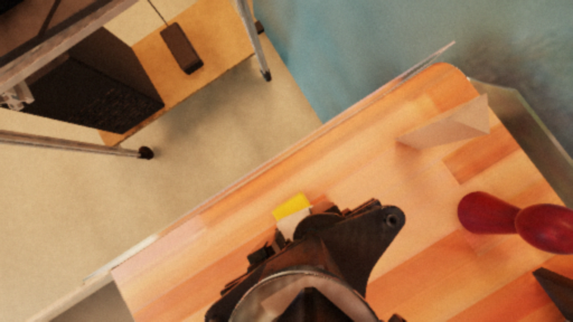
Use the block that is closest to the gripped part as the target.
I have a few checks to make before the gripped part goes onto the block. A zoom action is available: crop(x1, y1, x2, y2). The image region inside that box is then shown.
crop(220, 140, 350, 270)
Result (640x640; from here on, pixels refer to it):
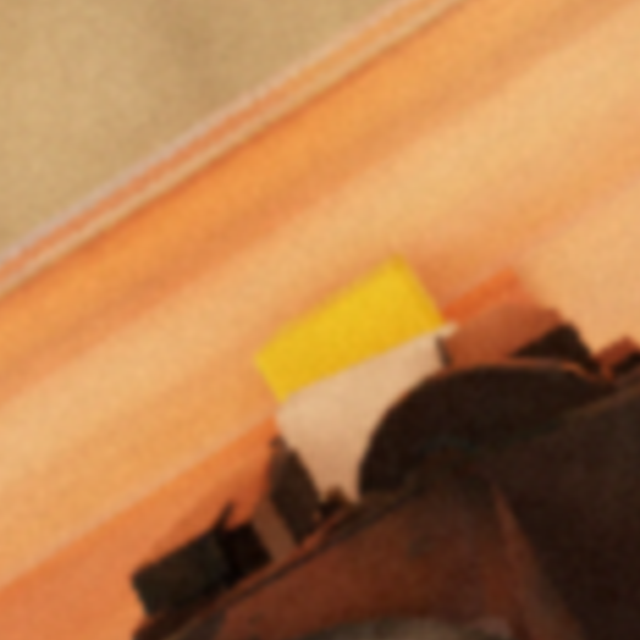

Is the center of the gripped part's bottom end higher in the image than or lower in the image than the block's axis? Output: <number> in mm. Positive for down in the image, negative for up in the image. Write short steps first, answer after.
Leading end at [408, 444], block at [372, 386]
Gap along the axis ≈ 9.6 mm
Pushed straight on, it lands at [408, 429]
Its miss has a component of 42.6 px down in the image
Scale that way ≈ 6.15 px/mm
Offset = 42.6 / 6.15 = 6.9 mm
Answer: 6.9

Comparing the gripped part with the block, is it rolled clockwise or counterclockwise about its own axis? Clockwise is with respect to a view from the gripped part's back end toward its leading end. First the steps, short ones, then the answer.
Across its leading end, its midline runs from [324, 481] to [493, 407]
Matched to the block, that would run from [331, 493] to [486, 395]
So it's rolled about 8° clockwise
Answer: Clockwise

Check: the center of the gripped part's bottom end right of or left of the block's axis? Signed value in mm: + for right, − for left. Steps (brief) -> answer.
Leading end at [408, 444], block at [372, 386]
Gap along the axis ≈ 9.6 mm
Pushed straight on, it lands at [408, 429]
Its miss has a component of 36.1 px right
Scale that way ≈ 6.06 px/mm
Offset = 36.1 / 6.06 = 6.0 mm
Answer: 6.0

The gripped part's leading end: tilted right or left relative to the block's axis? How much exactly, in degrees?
Can't tell exactly from this view: somewhere between 10 degrees left and 26 degrees right. A closer look or another angle would help.
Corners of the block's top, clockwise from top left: [249, 356], [399, 261], [497, 416], [344, 512]
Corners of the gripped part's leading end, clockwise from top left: [287, 394], [453, 320], [533, 495], [363, 569]
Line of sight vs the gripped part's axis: 14 degrees
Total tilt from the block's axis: 1 degree
